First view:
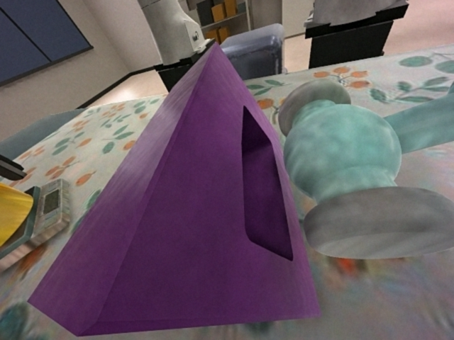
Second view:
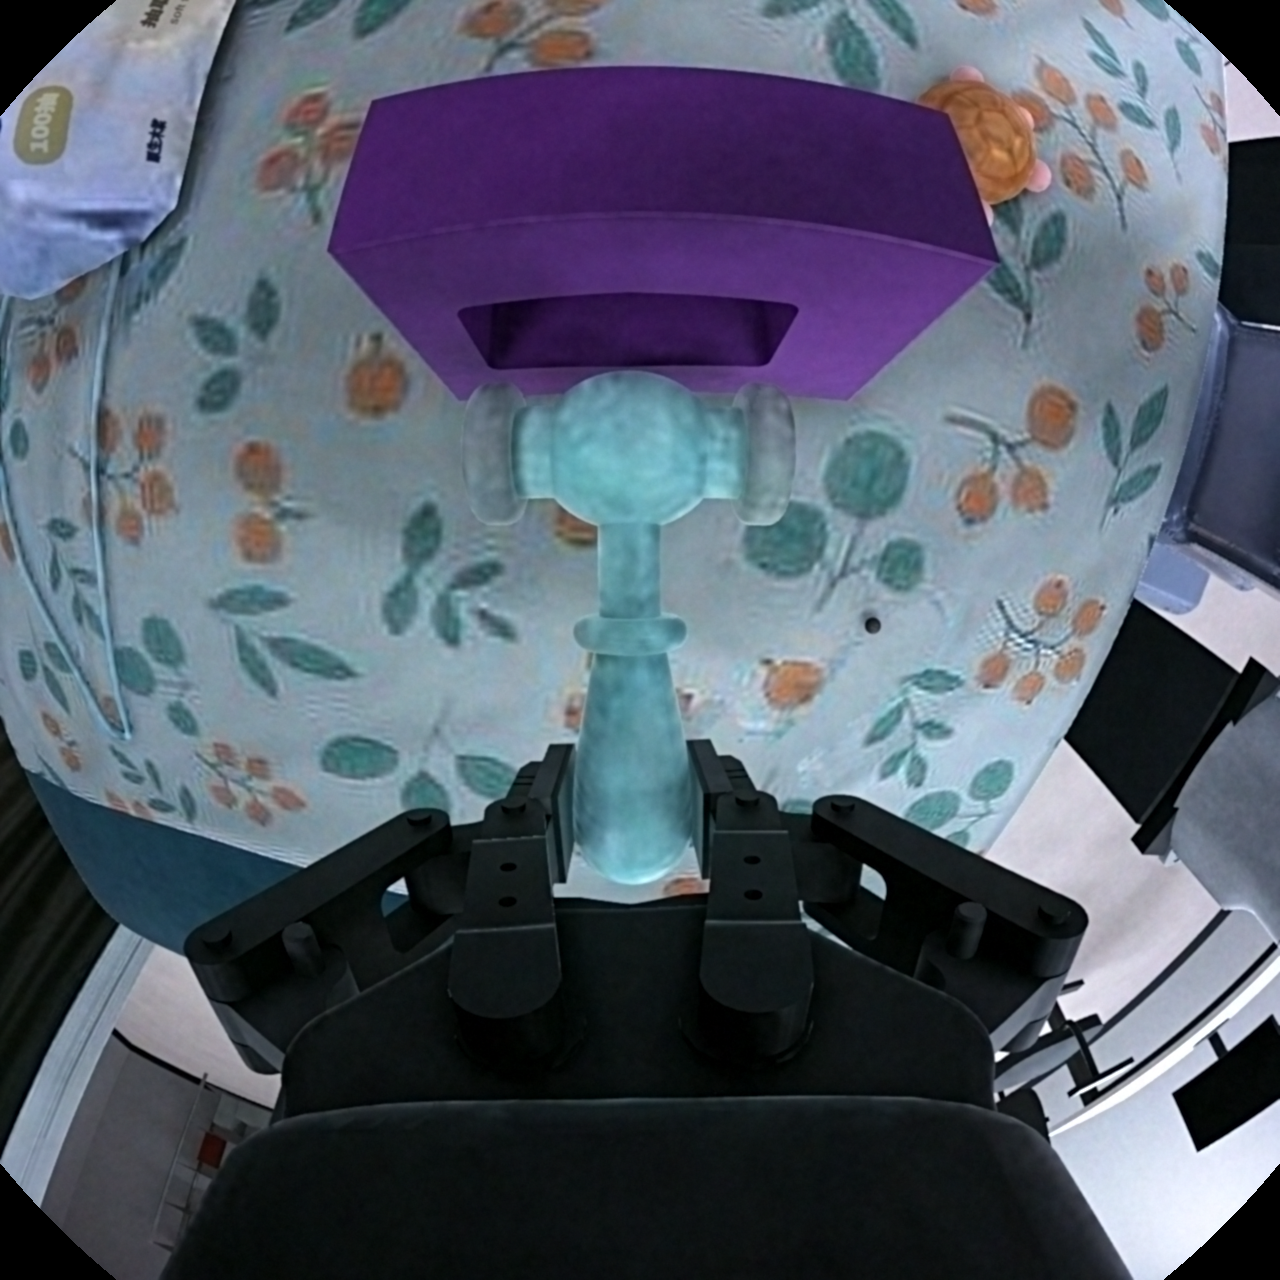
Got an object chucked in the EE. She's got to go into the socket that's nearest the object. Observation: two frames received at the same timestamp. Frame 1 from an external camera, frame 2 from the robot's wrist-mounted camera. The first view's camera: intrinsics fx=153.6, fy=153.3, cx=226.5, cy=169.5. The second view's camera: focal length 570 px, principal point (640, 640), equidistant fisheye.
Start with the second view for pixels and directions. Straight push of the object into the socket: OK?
Not yet. Tilt the object's back end 5° towards the camera, pivoting on its leading end. Shift the object 5.7 mm towards the camera. Then push it straight in.
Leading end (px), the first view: (285, 168)
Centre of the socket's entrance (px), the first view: (264, 168)
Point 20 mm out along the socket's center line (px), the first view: (308, 151)
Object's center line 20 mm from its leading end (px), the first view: (334, 153)
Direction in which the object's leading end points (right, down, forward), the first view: [-0.83, 0.31, 0.46]
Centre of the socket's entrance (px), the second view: (628, 334)
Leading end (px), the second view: (628, 374)
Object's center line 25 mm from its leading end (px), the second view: (628, 476)
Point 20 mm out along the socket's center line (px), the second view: (628, 412)
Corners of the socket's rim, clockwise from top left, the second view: (450, 305), (805, 300), (765, 369), (492, 373)
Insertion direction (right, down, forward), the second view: [-0.01, -1.00, -0.06]
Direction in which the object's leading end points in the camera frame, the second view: [0.00, -0.99, -0.15]
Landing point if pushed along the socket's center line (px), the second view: (628, 344)
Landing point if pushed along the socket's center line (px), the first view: (270, 174)

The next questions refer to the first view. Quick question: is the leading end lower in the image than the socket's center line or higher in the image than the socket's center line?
Lower

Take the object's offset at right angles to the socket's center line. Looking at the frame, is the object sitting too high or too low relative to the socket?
Too low
